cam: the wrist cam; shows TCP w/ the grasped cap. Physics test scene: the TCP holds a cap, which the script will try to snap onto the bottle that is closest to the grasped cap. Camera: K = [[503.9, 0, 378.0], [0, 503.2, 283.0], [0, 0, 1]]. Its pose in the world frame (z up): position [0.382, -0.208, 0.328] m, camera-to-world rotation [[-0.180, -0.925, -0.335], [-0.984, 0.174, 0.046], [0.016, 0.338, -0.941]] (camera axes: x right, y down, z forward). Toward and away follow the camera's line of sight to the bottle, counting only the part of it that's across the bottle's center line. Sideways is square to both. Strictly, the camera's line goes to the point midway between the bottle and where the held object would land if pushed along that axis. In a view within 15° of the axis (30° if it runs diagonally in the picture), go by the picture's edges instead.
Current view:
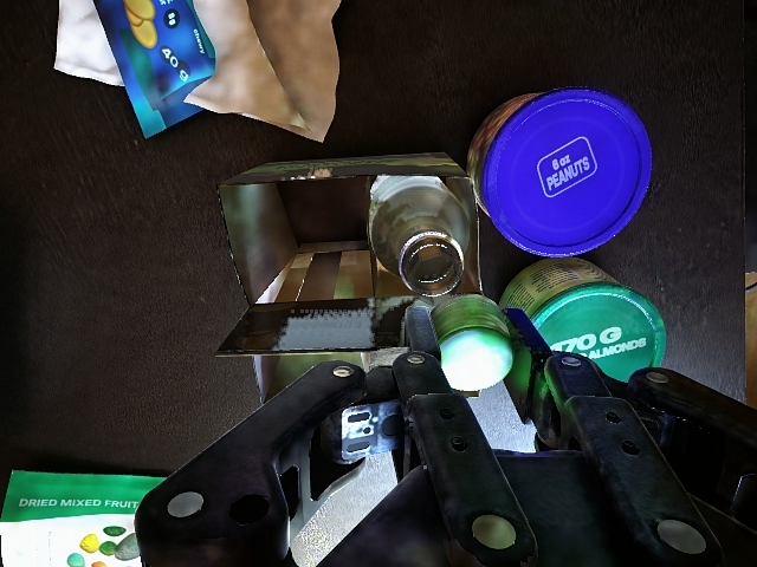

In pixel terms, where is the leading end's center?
(464, 325)
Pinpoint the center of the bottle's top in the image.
(437, 279)
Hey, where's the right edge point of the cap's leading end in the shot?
(502, 313)
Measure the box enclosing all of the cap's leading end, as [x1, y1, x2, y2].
[425, 292, 504, 355]
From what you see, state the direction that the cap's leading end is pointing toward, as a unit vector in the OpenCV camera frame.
[0.00, -0.53, 0.85]
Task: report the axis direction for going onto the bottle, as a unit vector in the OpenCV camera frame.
[-0.02, -0.34, 0.94]
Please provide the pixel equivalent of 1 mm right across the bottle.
2.8
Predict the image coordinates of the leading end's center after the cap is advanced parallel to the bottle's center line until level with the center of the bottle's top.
(456, 306)
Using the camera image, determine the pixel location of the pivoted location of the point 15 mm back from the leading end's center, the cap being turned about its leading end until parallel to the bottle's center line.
(473, 346)
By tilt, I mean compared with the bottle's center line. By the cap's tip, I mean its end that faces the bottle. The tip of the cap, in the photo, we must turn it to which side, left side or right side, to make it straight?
left
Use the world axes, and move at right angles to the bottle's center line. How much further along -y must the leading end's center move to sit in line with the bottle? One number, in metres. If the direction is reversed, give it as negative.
-0.0055
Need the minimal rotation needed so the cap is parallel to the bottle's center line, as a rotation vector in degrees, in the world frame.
[3, 12, 0]
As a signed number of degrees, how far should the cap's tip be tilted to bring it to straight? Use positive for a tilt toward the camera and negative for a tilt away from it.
-11°
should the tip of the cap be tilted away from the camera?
yes
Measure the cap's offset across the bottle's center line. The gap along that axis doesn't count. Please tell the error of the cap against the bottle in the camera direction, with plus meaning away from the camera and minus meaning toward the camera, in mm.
+12.3 mm
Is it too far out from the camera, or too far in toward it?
Too far out from the camera, 12.3 mm.
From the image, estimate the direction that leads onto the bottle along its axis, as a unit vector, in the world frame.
[0.00, 0.00, -1.00]
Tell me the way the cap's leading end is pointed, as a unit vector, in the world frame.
[0.20, -0.06, -0.98]
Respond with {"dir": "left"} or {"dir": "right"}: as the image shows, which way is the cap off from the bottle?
{"dir": "right"}
